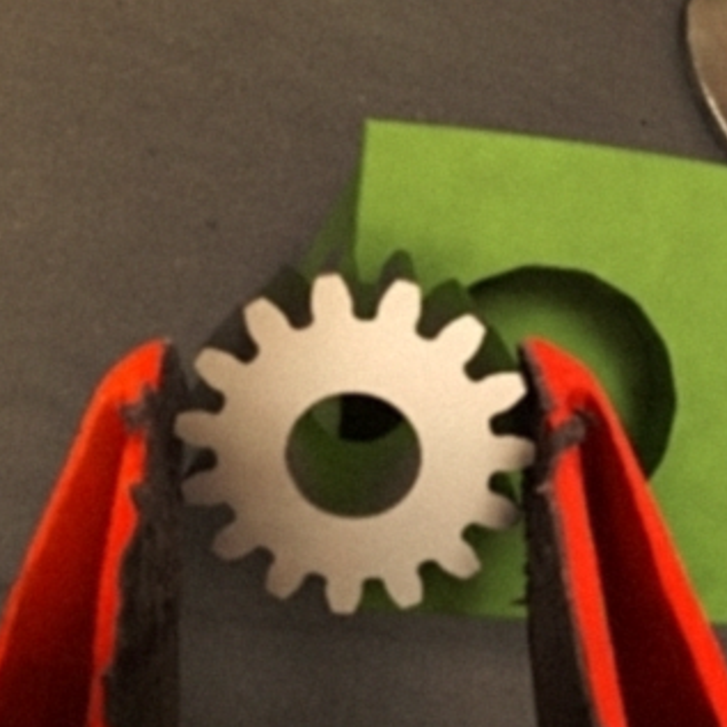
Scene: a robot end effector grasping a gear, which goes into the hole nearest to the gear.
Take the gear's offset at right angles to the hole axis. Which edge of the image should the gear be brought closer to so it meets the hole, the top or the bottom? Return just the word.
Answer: bottom
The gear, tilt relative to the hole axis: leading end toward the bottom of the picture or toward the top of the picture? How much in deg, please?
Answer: 9 deg up
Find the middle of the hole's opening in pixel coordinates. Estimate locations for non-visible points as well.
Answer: (543, 405)
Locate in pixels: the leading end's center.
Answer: (359, 392)
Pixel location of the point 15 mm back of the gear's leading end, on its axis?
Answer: (356, 426)
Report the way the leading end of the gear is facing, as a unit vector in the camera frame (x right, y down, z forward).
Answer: [-0.04, -0.30, 0.95]
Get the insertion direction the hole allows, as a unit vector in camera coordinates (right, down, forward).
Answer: [-0.04, -0.15, 0.99]
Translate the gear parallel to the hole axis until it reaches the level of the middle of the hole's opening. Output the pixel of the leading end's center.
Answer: (361, 384)
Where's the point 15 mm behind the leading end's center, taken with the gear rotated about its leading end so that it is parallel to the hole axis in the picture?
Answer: (355, 409)
